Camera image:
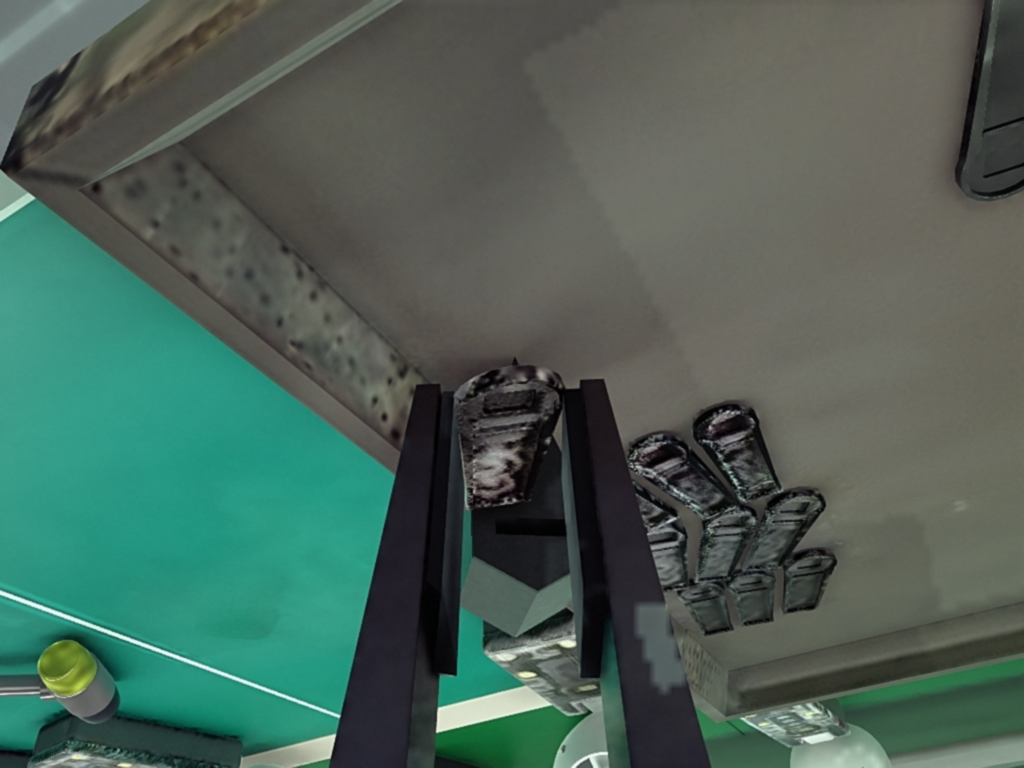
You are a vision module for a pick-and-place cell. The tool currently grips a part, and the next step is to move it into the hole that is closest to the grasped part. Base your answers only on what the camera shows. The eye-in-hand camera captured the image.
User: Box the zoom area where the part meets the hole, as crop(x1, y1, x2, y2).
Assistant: crop(330, 300, 620, 590)
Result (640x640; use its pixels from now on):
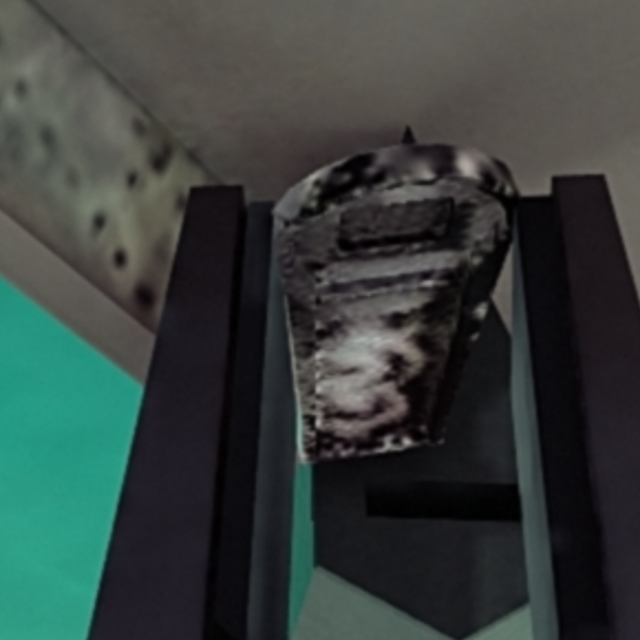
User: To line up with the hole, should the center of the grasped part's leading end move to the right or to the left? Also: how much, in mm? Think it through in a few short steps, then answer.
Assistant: Leading end at (370, 441), hole at (444, 500)
Gap along the axis ≈ 2.1 mm
Pushed straight in, it lands at (366, 451)
Its miss has a component of 90.4 px to the left
Scale that way ≈ 9.84 px/mm
Offset = 90.4 / 9.84 = 9.2 mm
Answer: right, 9.2 mm
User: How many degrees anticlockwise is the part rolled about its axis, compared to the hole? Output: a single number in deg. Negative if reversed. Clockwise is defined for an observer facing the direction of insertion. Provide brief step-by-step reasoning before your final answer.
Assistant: Across its leading end, its midline runs from (298, 452) to (440, 430)
Matched to the hole, that would run from (298, 442) to (441, 439)
So it's rolled about 8° anticlockwise
Answer: 8
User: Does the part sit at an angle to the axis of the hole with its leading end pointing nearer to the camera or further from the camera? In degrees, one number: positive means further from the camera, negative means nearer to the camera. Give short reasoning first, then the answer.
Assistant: If it were straight, the part would be seen about 33° from end-on
It's seen about 21° from end-on
Its rear end leans 33 - 21 = 12° nearer to the camera, so its leading end points further from the camera
Answer: 12
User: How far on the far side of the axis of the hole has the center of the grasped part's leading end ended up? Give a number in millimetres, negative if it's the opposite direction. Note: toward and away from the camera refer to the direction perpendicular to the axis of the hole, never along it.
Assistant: 1.9
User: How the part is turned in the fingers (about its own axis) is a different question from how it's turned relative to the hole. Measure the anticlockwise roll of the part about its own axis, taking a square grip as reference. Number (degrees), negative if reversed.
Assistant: 9
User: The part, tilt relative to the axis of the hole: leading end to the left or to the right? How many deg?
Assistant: right, 4°
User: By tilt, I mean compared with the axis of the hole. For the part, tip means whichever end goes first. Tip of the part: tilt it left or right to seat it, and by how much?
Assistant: Left by 4°
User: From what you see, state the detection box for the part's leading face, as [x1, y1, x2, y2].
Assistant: [296, 416, 443, 466]
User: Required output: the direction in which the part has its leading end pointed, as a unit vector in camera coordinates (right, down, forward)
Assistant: [-0.06, 0.50, 0.87]
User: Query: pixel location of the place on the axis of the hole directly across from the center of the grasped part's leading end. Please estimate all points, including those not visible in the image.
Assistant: (449, 489)
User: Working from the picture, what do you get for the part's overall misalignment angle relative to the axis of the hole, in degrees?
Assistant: 13°
